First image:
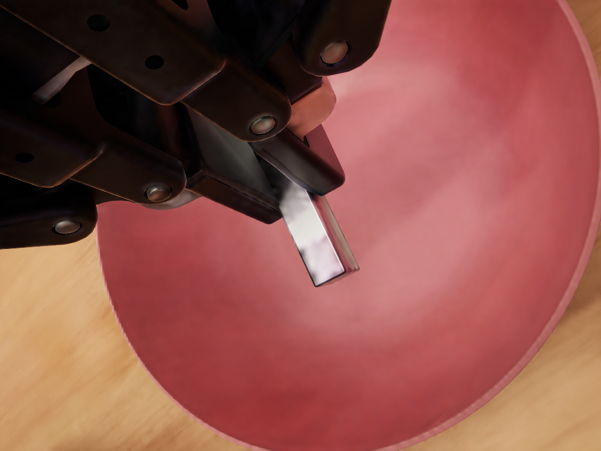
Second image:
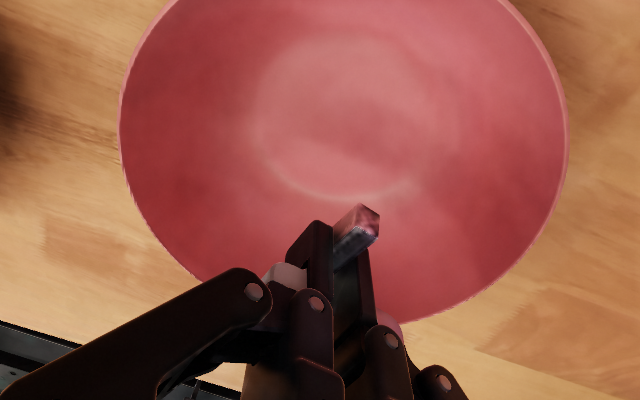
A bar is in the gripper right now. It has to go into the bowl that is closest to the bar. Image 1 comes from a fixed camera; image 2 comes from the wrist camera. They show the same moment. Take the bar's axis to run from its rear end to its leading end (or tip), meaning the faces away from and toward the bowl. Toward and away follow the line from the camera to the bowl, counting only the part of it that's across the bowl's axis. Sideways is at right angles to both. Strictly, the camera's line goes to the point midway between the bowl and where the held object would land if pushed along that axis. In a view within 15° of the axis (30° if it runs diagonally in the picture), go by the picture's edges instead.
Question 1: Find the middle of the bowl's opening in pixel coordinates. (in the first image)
[291, 166]

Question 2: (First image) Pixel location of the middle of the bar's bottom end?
[299, 180]

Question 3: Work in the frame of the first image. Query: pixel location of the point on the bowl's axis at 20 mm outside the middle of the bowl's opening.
[255, 150]

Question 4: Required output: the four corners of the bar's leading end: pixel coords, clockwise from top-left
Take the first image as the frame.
[244, 99], [270, 81], [361, 269], [331, 284]

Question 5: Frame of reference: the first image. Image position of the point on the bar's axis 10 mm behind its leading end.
[283, 177]

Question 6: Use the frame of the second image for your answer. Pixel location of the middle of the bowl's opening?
[331, 189]

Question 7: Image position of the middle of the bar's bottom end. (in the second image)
[323, 248]

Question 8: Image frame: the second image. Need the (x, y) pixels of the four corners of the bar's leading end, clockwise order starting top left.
[277, 275], [359, 201], [380, 214], [295, 285]

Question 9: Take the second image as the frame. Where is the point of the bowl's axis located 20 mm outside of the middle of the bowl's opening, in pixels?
[327, 221]

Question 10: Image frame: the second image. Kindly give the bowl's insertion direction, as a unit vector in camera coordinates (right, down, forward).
[0.10, -0.57, 0.81]

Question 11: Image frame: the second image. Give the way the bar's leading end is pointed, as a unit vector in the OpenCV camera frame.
[0.17, -0.67, 0.73]

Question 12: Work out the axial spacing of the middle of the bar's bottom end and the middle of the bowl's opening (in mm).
17 mm

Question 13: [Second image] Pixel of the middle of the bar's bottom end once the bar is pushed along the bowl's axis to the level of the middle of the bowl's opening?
[327, 220]

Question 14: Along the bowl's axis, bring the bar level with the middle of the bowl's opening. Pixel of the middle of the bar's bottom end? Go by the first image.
[327, 192]

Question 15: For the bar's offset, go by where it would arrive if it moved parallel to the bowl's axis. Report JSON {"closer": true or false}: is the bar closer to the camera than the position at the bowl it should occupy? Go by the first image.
{"closer": true}

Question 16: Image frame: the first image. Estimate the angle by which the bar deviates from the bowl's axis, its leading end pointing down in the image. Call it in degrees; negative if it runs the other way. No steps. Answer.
-5

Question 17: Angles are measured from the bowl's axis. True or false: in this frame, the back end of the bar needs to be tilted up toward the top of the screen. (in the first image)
True

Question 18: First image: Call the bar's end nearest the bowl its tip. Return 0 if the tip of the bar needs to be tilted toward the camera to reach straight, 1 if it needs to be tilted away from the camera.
0

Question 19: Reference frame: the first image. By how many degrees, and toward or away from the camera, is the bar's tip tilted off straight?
7 degrees, away from the camera.

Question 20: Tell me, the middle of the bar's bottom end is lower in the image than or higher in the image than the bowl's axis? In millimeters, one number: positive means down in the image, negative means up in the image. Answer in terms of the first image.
3
